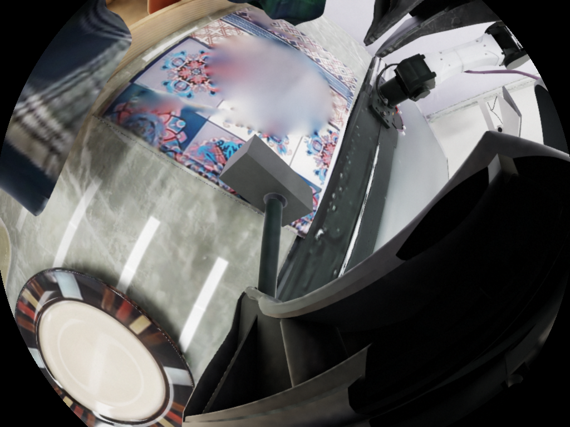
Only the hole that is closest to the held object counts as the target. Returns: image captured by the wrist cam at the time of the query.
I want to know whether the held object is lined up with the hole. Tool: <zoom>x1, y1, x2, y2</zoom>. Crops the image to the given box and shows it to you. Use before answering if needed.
<zoom>220, 160, 320, 260</zoom>
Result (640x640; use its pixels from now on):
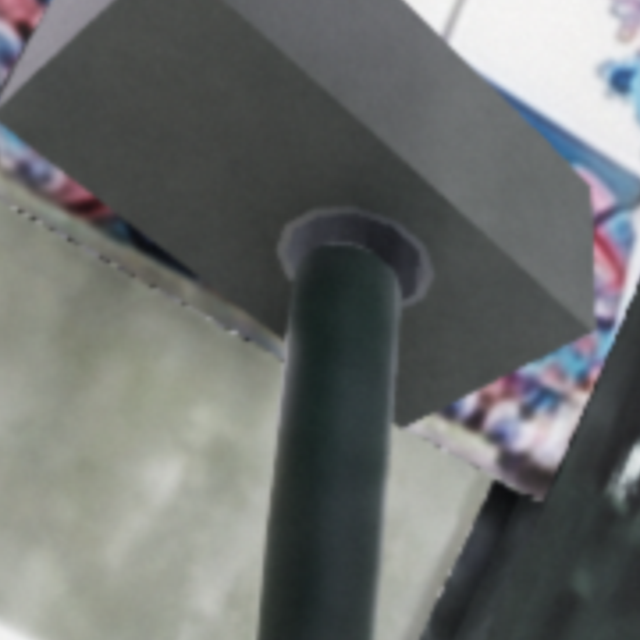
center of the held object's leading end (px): (349, 267)
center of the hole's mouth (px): (355, 262)
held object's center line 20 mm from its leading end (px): (339, 376)
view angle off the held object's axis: 37 degrees
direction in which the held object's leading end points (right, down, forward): [0.02, -0.65, 0.76]
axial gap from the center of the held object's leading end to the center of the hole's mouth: 1.4 mm
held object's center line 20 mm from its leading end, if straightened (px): (329, 391)
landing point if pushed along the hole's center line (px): (350, 259)
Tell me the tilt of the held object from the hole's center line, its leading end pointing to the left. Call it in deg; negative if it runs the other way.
+2
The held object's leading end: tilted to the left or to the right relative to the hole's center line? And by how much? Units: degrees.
2 degrees left
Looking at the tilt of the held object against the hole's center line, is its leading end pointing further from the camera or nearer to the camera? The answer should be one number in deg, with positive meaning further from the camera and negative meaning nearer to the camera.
+8
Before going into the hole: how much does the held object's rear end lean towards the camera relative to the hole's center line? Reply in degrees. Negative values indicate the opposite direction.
+8
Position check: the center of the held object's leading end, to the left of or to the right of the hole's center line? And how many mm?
0.6 mm left
